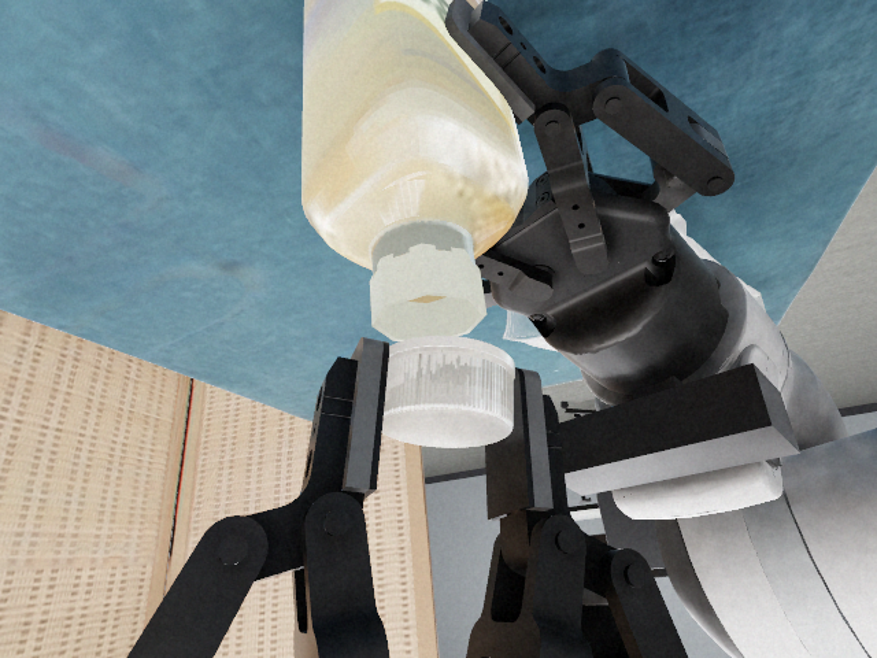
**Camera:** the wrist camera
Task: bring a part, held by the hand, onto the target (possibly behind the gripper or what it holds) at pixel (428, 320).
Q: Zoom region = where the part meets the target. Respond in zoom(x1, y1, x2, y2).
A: zoom(310, 240, 550, 480)
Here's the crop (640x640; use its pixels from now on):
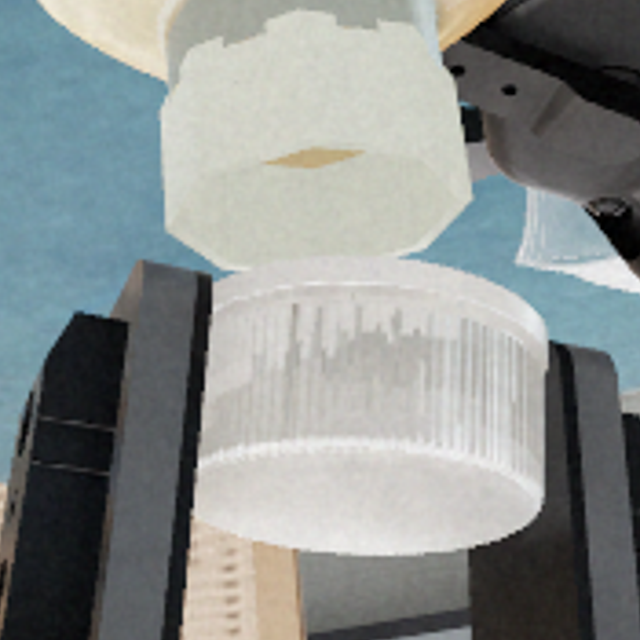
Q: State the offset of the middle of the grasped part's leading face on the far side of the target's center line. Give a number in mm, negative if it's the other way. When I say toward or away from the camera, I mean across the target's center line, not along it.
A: 5
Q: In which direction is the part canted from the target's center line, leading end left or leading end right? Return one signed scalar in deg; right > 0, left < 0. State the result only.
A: 8
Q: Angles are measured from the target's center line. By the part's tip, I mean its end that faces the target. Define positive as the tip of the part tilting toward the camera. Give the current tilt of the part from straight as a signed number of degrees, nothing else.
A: -3
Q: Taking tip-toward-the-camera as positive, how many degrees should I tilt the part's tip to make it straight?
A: 3 degrees
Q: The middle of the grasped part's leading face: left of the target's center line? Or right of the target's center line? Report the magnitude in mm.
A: 3 mm right
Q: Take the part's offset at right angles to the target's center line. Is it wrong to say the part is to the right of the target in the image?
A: No
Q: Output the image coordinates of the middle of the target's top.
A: (318, 215)
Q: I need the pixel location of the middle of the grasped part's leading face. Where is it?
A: (363, 336)
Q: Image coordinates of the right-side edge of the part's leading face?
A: (546, 341)
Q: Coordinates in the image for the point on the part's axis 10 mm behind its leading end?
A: (359, 430)
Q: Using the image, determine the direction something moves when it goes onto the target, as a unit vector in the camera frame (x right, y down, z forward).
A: [-0.10, -0.90, 0.42]
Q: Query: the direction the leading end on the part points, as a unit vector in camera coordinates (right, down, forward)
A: [0.05, -0.88, 0.47]
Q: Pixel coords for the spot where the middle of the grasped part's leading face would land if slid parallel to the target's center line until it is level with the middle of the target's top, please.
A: (352, 232)
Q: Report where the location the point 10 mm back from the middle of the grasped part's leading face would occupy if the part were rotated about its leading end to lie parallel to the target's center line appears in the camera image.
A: (374, 431)
